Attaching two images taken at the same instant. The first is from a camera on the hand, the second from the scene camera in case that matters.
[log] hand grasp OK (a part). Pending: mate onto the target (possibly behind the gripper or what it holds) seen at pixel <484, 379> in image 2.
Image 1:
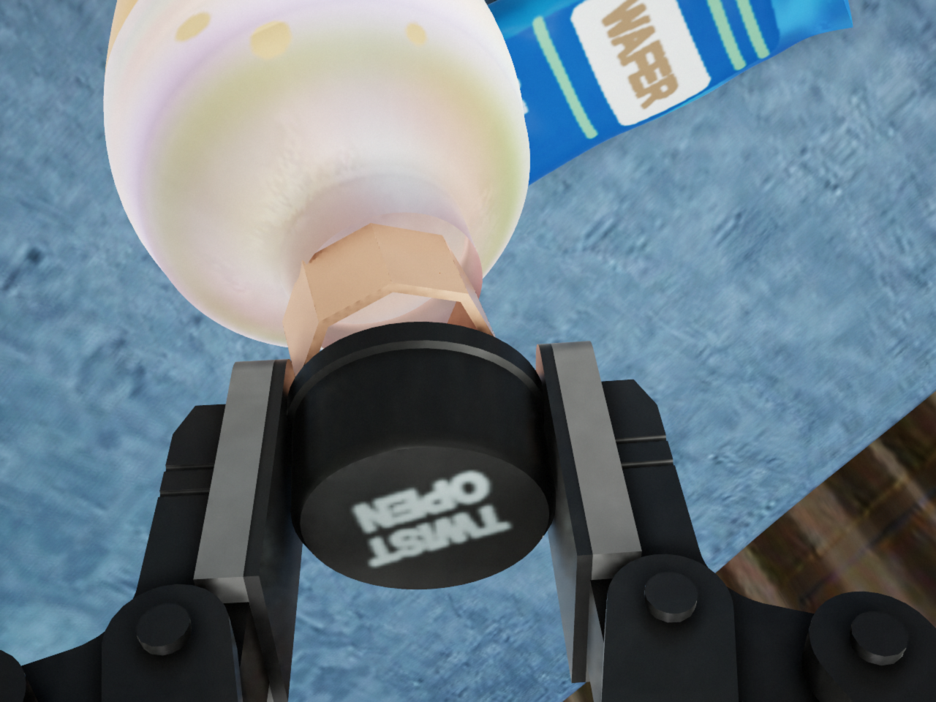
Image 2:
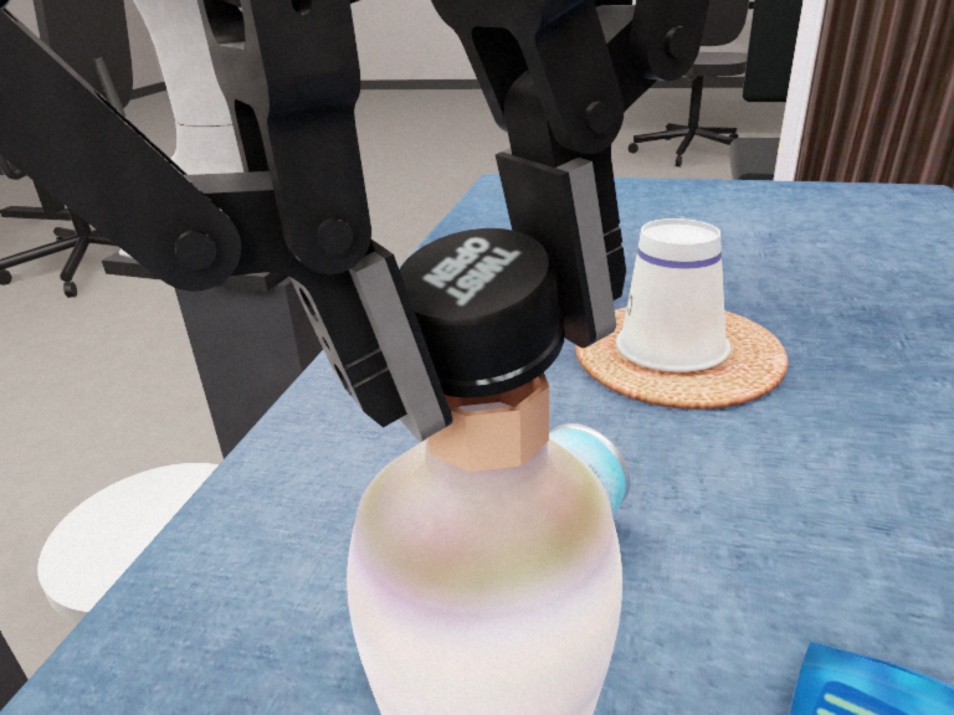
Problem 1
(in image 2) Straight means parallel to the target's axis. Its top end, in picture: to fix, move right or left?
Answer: right

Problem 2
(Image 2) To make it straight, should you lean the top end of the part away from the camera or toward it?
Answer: away

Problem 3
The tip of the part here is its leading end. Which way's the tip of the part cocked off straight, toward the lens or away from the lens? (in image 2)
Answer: Away
